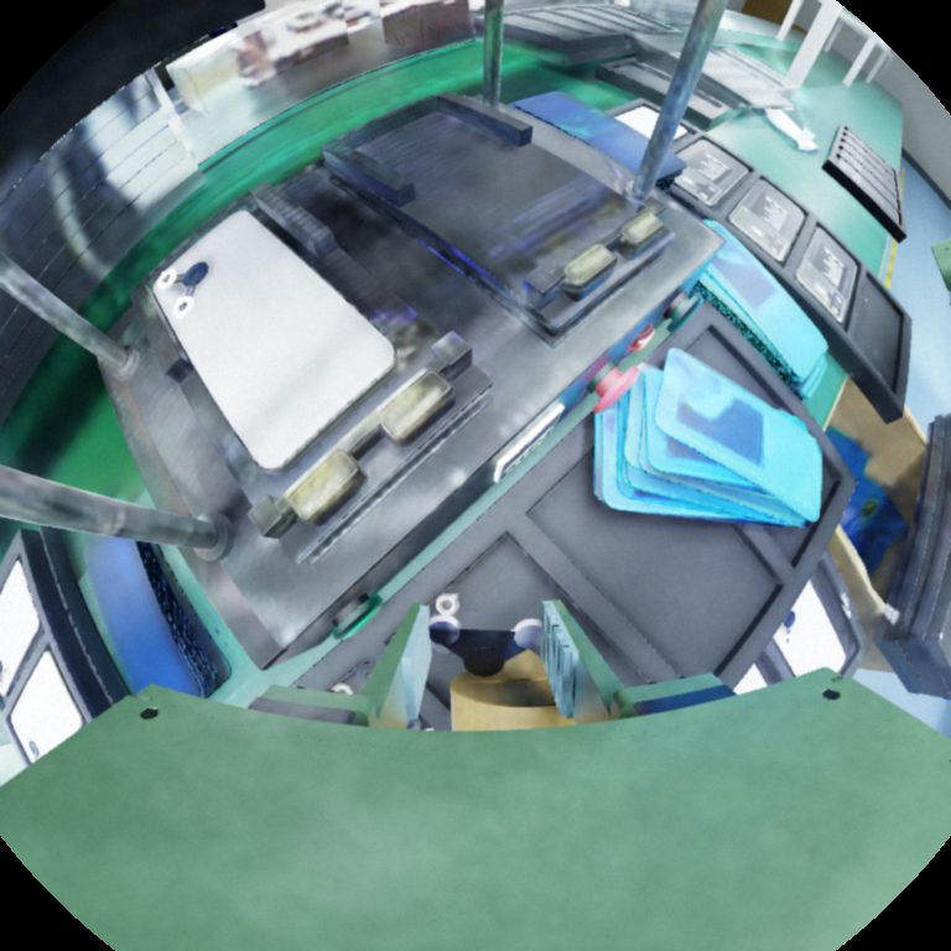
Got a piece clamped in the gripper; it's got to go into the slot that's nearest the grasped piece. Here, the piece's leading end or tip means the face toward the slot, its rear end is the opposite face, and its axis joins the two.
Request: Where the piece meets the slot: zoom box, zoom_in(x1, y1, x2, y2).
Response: zoom_in(330, 430, 670, 770)
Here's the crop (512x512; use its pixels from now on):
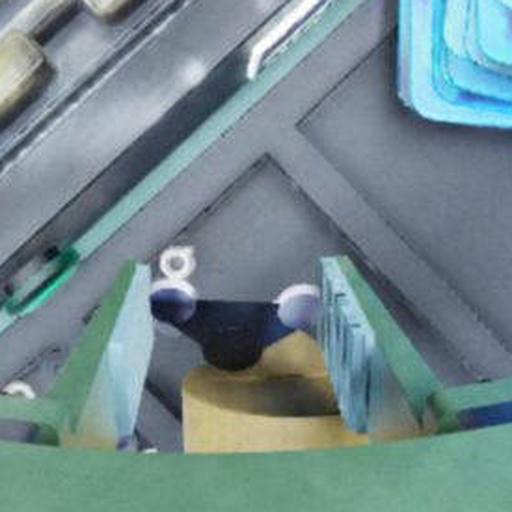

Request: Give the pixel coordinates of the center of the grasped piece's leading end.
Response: [230, 370]

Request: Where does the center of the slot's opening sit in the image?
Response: [305, 375]

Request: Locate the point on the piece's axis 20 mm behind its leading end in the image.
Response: [236, 317]

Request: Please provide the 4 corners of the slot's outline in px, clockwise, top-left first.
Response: [227, 377], [377, 366], [381, 370], [227, 381]

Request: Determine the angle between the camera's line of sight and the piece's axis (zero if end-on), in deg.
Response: 46

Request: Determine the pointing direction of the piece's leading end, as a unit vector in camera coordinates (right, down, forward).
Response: [-0.07, 0.96, 0.29]

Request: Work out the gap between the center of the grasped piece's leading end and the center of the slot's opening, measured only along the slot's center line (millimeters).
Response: 3.2

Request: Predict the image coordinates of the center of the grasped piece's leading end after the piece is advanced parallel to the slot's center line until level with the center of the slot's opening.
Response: [230, 380]

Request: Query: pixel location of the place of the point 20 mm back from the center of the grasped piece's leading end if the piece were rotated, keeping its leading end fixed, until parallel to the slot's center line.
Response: [228, 302]

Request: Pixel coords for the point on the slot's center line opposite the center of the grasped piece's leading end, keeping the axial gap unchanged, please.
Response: [304, 364]

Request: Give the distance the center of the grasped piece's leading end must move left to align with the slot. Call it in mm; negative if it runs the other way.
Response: -21.1

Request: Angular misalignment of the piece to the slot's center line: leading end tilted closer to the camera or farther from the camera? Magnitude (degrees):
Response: 29° farther

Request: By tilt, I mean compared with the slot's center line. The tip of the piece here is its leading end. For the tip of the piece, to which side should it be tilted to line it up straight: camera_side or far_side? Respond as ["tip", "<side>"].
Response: ["tip", "camera_side"]

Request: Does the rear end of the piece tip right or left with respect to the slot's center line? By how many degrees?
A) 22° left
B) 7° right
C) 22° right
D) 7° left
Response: B

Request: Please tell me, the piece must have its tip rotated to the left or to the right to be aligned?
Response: To the right.

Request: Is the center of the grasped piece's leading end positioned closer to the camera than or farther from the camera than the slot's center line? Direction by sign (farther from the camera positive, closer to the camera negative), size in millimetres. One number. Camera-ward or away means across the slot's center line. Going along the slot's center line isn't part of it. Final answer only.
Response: -3.6

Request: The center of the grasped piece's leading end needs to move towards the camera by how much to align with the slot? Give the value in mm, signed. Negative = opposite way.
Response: -3.6

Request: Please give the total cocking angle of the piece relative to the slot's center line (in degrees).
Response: 30
